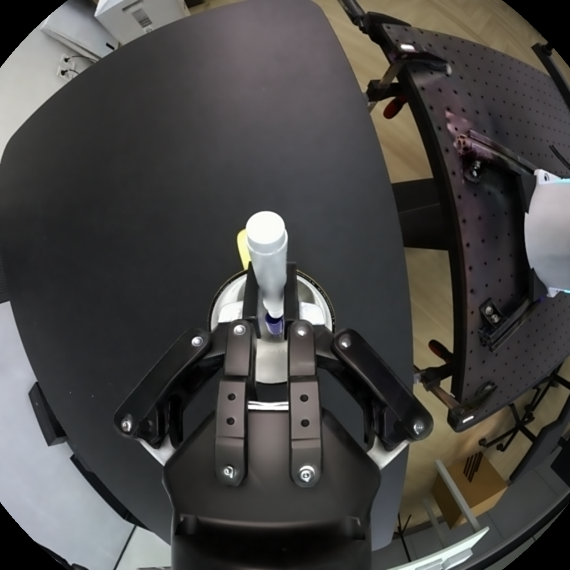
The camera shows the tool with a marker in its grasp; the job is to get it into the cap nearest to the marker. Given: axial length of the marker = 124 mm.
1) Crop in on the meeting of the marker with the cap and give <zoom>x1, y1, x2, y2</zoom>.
<zoom>230, 270, 330, 370</zoom>
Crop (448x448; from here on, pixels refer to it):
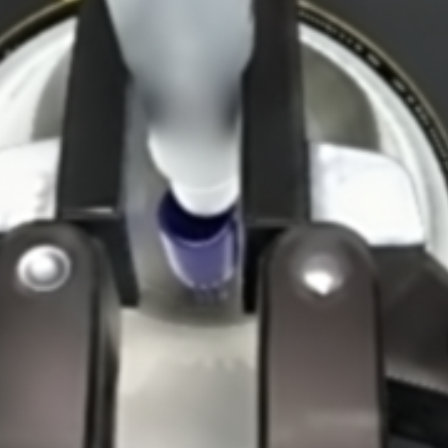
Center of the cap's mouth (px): (196, 212)
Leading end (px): (206, 182)
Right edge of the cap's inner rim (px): (228, 207)
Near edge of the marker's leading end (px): (211, 215)
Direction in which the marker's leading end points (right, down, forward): [-0.01, 0.32, 0.95]
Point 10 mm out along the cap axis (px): (192, 193)
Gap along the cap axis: 0.028 m
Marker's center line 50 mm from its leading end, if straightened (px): (184, 35)
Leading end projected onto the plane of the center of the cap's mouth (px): (214, 239)

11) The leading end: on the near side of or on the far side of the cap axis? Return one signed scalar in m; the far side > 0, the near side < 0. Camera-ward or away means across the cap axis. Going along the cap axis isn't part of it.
-0.006

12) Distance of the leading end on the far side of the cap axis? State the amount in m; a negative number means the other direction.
-0.006

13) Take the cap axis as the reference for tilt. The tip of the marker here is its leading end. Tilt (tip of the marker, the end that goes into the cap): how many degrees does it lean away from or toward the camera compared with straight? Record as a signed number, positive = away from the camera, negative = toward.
11°

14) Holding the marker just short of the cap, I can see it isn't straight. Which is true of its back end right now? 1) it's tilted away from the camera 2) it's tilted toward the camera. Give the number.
2
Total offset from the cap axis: 0.007 m
